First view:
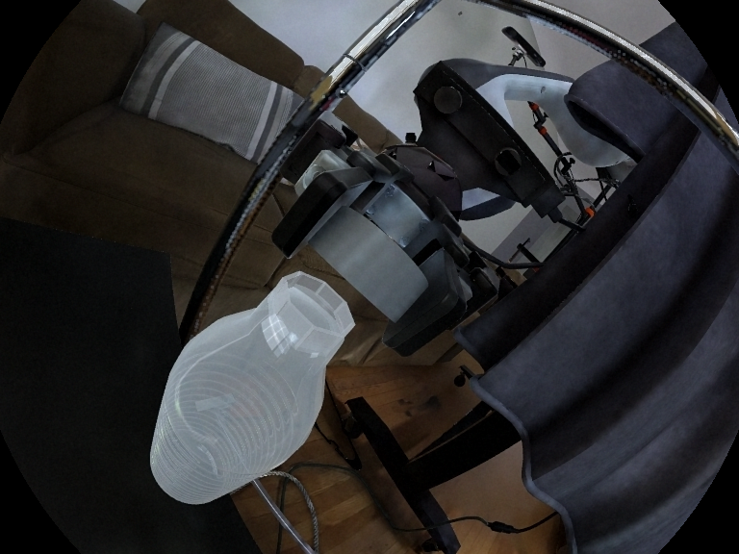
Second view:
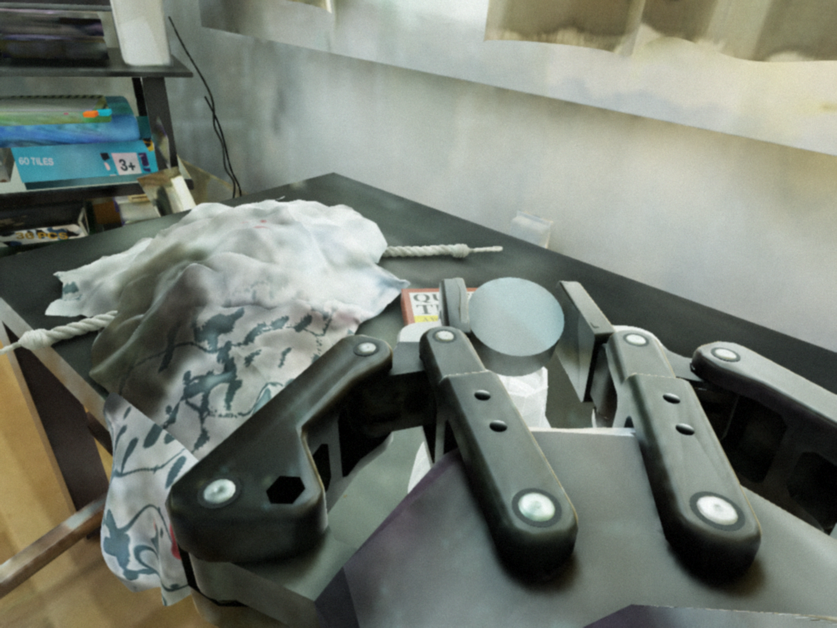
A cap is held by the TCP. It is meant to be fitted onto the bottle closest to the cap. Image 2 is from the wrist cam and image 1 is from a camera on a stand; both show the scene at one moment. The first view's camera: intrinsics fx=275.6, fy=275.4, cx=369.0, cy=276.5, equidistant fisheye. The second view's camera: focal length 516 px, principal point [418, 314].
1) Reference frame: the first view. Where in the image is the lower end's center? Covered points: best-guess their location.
[351, 282]
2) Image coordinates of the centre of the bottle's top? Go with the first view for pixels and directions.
[319, 302]
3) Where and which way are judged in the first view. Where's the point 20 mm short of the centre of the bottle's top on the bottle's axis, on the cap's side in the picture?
[365, 248]
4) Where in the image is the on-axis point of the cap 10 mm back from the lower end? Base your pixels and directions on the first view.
[378, 253]
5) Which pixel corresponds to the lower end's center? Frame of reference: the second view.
[508, 336]
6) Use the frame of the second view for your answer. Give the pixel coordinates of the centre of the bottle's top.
[512, 372]
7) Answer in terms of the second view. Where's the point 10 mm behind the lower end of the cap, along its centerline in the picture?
[514, 318]
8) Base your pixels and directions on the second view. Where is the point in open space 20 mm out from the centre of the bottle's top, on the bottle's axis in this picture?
[523, 321]
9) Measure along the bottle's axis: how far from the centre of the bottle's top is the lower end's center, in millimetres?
11.9 mm
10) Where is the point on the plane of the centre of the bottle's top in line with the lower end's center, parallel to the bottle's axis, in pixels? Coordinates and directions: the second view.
[502, 365]
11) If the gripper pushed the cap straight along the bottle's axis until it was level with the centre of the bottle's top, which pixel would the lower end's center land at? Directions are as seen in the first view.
[324, 313]
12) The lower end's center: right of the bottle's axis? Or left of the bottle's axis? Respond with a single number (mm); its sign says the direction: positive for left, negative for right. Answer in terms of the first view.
-2.9
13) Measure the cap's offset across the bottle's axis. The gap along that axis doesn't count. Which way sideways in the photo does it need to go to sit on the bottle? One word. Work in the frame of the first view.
left
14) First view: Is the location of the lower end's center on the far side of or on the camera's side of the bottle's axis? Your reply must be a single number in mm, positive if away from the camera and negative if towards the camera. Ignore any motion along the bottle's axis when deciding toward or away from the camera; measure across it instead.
-3.0
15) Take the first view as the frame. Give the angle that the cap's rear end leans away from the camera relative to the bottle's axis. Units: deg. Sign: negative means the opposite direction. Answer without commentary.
22
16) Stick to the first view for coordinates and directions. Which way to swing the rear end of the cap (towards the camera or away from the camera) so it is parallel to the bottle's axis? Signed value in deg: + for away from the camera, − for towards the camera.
-22
